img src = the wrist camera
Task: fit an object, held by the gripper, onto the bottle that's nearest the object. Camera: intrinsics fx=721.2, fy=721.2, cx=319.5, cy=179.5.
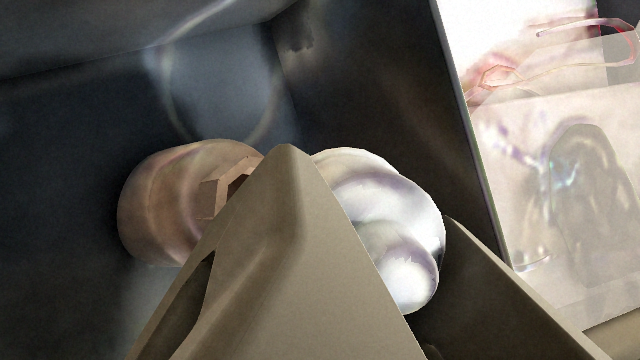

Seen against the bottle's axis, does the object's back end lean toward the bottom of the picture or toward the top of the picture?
down

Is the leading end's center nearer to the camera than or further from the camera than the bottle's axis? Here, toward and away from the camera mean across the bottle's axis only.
further

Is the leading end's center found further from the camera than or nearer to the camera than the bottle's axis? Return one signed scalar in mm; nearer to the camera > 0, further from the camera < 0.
-3.5

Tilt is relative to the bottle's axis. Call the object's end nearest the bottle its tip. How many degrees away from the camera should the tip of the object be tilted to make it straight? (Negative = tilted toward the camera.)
-13°

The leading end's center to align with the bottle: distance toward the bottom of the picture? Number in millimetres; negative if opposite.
-2.6

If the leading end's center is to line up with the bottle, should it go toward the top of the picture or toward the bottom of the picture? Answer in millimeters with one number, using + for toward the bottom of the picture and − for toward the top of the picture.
-2.6

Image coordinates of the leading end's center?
(340, 221)

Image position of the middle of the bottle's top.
(260, 204)

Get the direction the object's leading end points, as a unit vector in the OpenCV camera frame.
[-0.23, -0.19, 0.95]

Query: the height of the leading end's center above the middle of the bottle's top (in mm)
15.3 mm

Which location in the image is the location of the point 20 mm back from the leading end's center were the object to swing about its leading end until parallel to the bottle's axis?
(446, 219)

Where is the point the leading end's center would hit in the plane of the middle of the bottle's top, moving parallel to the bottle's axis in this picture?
(285, 222)

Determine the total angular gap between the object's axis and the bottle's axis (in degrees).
19°
